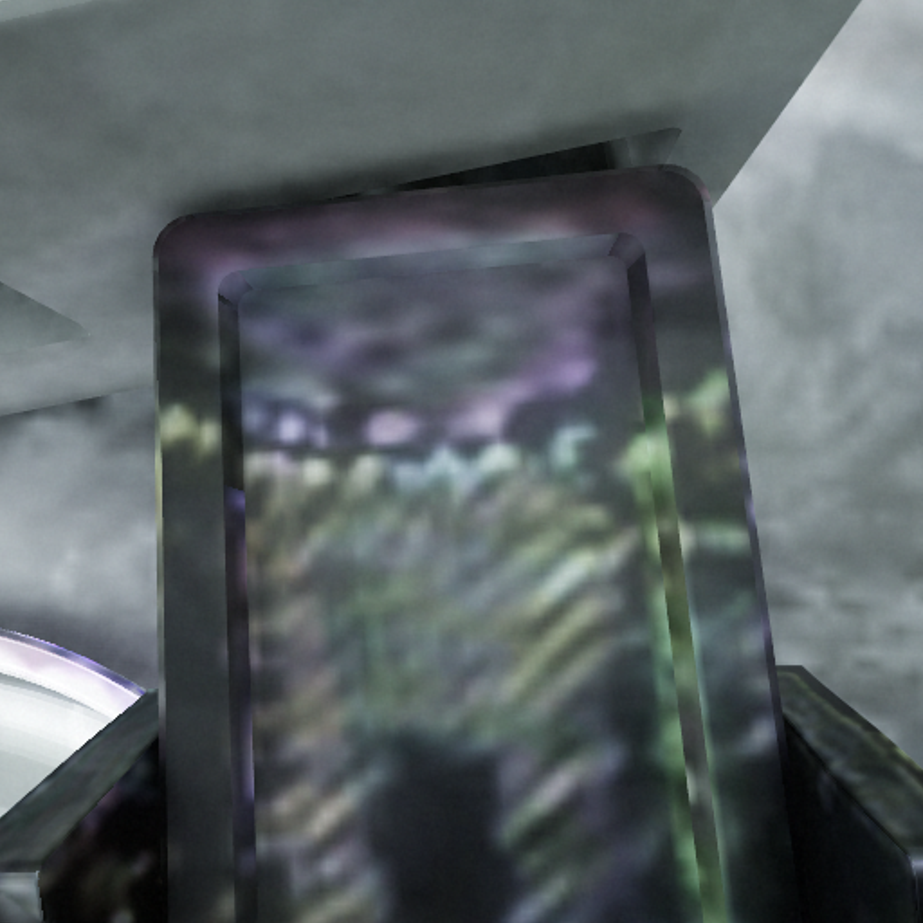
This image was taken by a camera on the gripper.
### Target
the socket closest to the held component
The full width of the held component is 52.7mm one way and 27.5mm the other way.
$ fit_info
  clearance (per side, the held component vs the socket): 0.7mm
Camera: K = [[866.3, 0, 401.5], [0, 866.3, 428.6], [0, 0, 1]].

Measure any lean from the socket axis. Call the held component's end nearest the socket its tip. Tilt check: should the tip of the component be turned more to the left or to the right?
left

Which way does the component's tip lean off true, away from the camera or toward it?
Away

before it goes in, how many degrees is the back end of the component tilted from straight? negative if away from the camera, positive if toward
+3°

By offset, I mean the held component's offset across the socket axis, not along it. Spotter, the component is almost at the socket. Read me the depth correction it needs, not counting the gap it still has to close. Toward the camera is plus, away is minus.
-7 mm
